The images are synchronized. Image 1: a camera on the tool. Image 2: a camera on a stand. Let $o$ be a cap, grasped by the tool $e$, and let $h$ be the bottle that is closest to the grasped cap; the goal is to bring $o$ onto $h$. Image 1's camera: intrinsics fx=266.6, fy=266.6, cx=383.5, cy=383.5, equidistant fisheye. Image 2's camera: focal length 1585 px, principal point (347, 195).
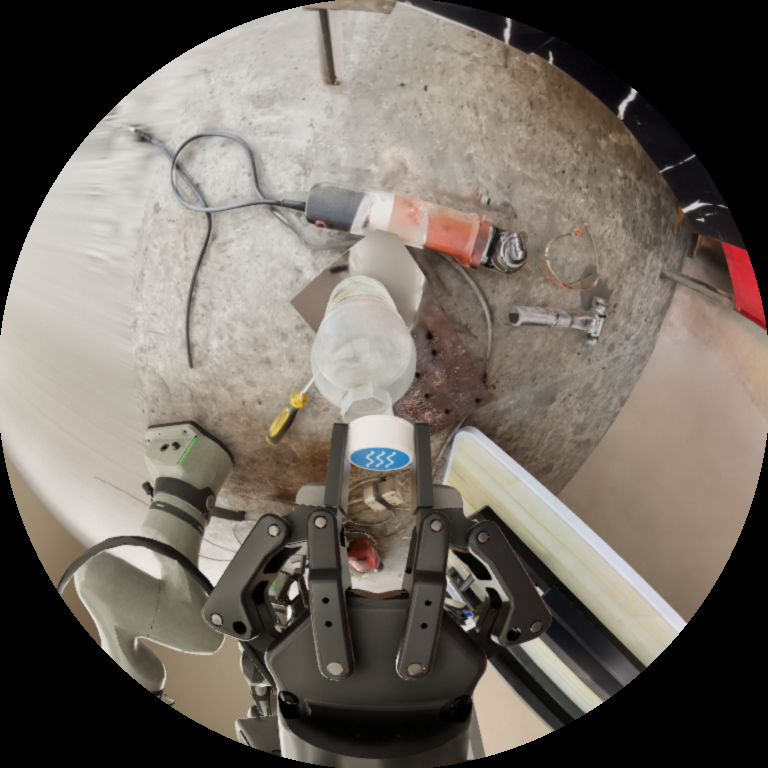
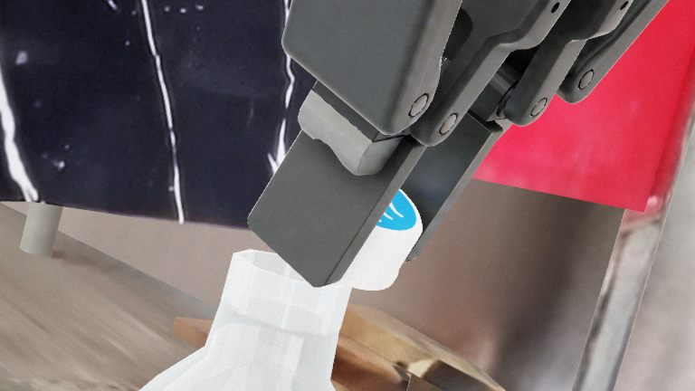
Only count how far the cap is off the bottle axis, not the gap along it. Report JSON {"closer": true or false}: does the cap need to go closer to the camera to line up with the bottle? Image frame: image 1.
{"closer": true}
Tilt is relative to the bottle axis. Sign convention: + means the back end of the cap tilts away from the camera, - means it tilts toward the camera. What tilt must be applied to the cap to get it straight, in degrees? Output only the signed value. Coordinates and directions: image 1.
-19
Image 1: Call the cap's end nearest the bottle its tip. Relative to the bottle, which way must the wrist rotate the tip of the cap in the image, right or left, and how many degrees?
Left, 8 degrees
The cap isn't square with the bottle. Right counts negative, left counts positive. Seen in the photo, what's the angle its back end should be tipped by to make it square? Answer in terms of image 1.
-8°
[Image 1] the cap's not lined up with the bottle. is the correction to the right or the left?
to the left
